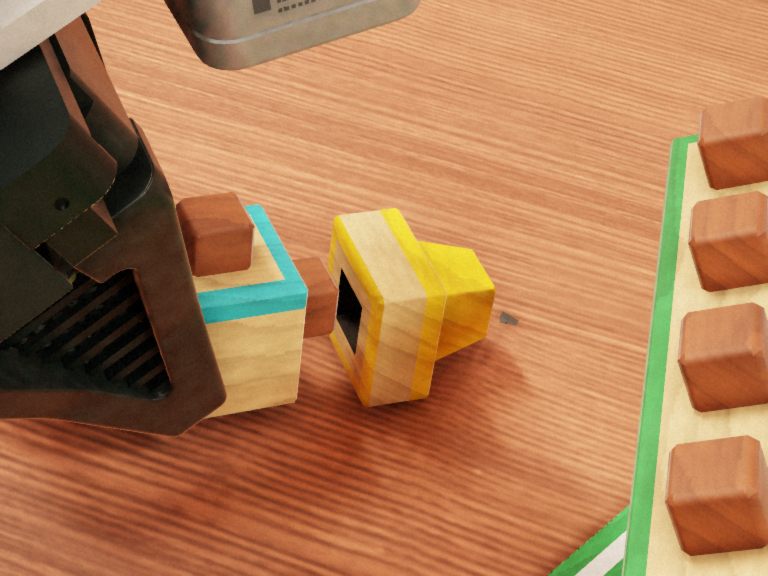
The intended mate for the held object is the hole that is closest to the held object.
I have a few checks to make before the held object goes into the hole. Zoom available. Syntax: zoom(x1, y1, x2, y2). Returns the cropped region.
zoom(130, 140, 430, 440)
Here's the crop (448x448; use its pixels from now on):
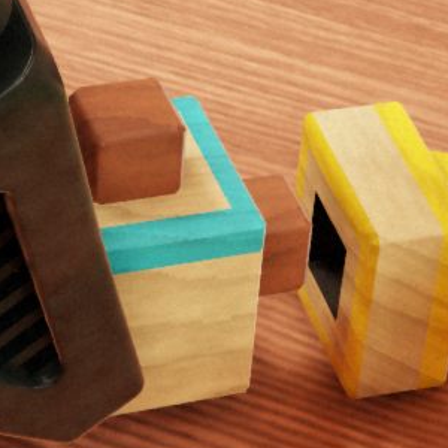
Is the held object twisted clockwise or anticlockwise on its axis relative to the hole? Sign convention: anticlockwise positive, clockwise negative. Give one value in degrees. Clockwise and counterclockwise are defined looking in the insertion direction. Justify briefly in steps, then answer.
Across its leading end, its midline runs from [292, 266] to [300, 193]
Matched to the hole, that would run from [292, 266] to [301, 194]
So it's rolled about 2° anticlockwise
So: +2
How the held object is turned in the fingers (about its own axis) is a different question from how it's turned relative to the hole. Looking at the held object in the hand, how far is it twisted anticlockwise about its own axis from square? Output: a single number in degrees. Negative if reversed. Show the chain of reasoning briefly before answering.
Across its leading end, its midline runs from [292, 266] to [300, 193]
Square in the fingers, that would run from [292, 266] to [301, 194]
So it's rolled about 1° anticlockwise
So: +1
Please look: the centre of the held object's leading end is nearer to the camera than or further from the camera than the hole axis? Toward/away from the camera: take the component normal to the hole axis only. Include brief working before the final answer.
Leading end at [296, 230], hole at [325, 256]
Gap along the axis ≈ 5.9 mm
Pushed straight in, it lands at [334, 225]
Its miss has a component of 13.2 px nearer to the camera
Scale that way ≈ 2.15 px/mm
Offset = 13.2 / 2.15 = 6.1 mm
So: Nearer
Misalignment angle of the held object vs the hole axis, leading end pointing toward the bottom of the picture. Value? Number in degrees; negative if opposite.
-1
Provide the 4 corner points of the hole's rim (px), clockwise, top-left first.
[315, 189], [346, 250], [336, 323], [305, 262]
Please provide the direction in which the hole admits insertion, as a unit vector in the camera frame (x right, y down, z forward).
[0.93, -0.13, 0.33]
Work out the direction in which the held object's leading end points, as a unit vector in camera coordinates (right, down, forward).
[0.93, -0.15, 0.35]
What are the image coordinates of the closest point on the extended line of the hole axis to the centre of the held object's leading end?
[288, 261]
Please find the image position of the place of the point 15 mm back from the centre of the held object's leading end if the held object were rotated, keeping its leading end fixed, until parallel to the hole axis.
[198, 244]
